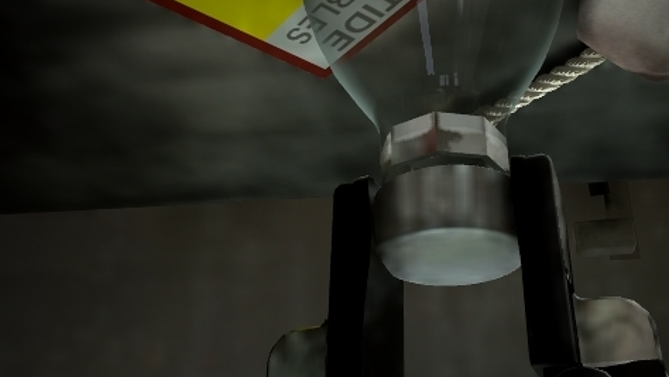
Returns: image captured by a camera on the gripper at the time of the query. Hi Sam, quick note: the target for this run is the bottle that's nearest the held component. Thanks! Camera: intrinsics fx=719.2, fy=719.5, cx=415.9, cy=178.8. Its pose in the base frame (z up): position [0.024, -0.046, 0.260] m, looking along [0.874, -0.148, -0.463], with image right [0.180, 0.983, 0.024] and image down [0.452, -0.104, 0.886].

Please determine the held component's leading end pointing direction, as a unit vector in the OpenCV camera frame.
[-0.02, -0.87, 0.49]
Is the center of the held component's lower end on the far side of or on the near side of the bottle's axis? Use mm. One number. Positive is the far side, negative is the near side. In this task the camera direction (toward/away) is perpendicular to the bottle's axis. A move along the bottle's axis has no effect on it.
2.8
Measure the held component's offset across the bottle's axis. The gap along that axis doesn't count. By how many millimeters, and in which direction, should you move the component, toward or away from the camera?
2.8 mm toward the camera
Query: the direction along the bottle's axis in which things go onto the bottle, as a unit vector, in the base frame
[0.00, 0.00, -1.00]
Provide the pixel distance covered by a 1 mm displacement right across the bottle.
5.2
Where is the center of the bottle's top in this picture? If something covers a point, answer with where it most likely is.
(444, 182)
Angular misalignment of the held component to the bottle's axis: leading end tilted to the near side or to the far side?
far side
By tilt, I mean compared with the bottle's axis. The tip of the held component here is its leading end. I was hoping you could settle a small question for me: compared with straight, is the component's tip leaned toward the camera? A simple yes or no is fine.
No
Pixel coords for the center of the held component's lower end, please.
(449, 202)
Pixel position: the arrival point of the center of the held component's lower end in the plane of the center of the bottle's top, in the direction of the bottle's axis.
(448, 188)
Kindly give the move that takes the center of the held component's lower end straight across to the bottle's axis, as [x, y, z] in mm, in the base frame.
[-2.8, -0.4, 0.0]
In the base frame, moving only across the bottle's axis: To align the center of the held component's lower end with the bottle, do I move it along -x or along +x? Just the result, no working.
-x
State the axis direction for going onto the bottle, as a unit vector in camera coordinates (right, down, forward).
[-0.02, -0.89, 0.46]
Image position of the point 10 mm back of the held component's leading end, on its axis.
(451, 250)
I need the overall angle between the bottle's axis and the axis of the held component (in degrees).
1.9°
